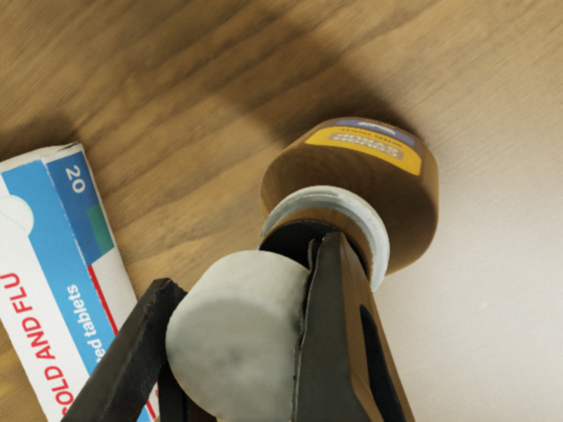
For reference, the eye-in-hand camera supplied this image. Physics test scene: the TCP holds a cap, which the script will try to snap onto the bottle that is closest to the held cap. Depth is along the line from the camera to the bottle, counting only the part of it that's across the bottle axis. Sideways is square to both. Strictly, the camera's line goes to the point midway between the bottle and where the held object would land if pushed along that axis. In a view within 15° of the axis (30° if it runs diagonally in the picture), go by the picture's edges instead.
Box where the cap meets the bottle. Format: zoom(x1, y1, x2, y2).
zoom(140, 112, 450, 422)
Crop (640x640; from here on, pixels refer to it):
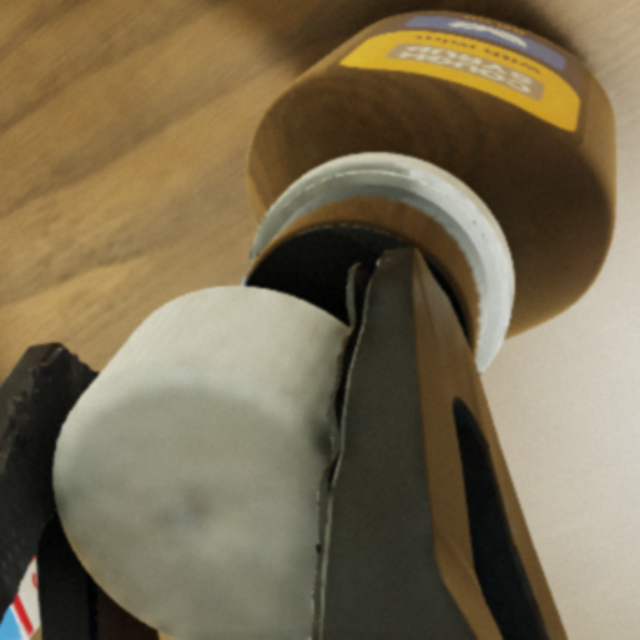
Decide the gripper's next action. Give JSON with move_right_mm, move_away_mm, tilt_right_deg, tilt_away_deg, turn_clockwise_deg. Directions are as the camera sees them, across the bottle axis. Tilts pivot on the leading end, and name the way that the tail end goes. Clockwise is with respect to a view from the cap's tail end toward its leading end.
{"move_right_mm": 3.6, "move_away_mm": -8.7, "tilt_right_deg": 0, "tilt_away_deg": -5, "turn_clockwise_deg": 0}
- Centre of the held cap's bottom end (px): (258, 427)
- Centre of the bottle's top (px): (350, 339)
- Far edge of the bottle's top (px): (295, 434)
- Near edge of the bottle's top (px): (408, 237)
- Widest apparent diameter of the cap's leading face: 314 px
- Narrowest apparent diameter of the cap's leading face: 255 px
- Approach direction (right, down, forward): [0.25, -0.29, 0.93]
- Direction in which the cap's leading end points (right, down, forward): [0.28, -0.36, 0.89]
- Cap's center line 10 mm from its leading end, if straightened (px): (228, 477)
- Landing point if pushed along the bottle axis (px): (282, 388)
